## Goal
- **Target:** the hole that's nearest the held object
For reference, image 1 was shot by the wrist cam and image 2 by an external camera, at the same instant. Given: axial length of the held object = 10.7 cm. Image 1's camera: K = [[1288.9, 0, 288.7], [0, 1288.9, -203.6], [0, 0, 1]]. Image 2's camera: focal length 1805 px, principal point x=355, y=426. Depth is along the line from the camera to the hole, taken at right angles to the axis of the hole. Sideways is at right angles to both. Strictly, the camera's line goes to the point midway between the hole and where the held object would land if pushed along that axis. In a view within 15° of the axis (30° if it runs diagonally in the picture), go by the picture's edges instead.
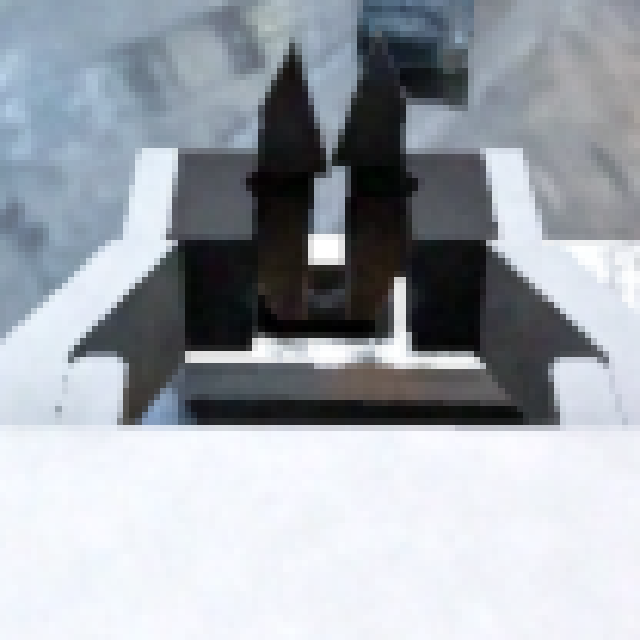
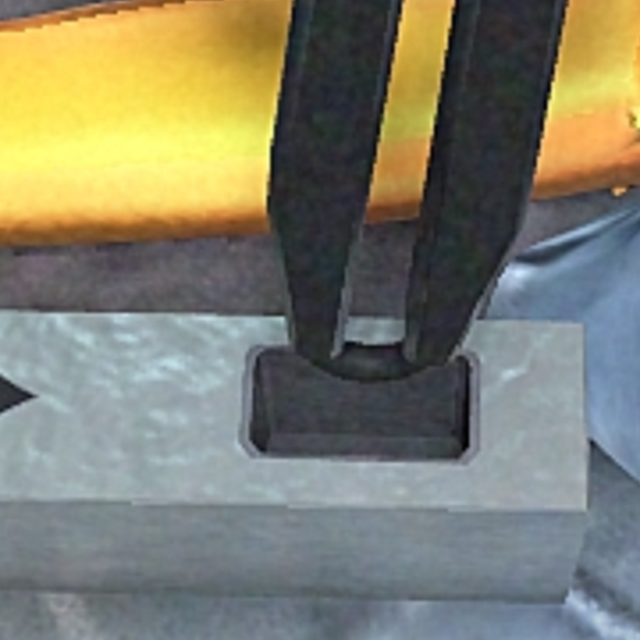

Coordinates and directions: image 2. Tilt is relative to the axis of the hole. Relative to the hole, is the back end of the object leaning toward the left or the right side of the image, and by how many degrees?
Toward the right side, 5 degrees
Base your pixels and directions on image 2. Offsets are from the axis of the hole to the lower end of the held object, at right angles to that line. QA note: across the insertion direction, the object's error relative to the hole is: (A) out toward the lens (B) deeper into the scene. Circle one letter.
B
